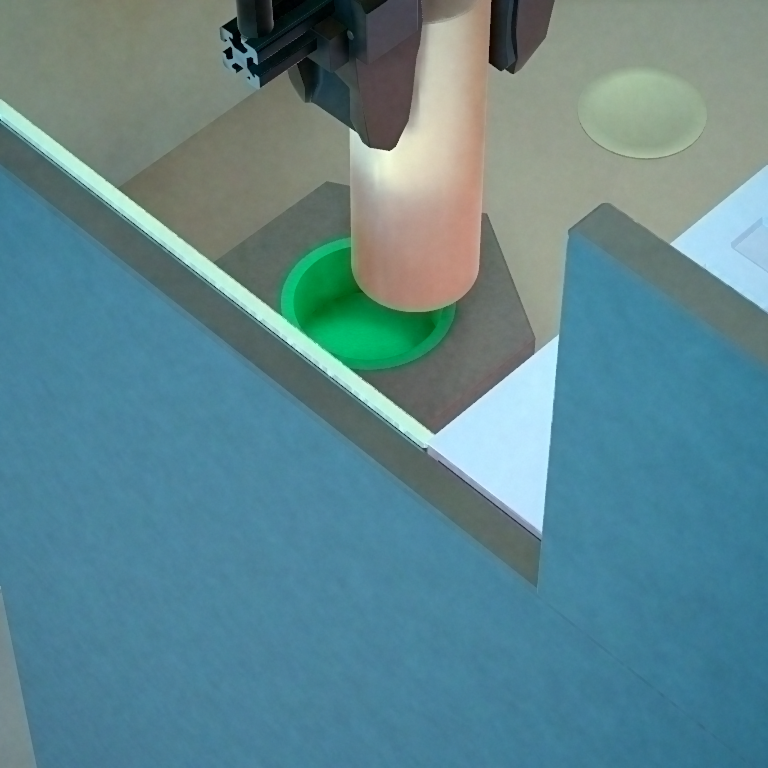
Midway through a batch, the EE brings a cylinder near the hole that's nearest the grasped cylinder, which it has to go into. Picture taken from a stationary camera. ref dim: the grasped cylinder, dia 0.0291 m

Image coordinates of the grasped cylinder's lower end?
[415, 263]

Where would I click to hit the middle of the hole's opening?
[368, 301]

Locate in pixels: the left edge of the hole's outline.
[293, 300]

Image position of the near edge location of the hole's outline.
[367, 359]

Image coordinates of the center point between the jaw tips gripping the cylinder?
[426, 91]

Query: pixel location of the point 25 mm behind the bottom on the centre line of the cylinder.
[416, 189]

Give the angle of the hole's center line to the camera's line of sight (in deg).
40

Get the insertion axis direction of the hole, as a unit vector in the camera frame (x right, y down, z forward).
[0.00, 0.62, 0.78]

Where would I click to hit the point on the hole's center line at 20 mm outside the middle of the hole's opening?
[368, 244]

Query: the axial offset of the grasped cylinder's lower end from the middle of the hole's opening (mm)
13.5

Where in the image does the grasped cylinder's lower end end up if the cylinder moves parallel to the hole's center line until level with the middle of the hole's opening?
[414, 301]

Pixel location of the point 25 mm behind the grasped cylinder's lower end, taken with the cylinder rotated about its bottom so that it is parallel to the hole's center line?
[416, 188]

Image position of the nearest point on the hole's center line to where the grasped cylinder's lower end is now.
[368, 263]

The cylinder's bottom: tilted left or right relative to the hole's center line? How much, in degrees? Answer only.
0°

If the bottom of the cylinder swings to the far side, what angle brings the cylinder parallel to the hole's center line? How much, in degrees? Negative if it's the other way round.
0
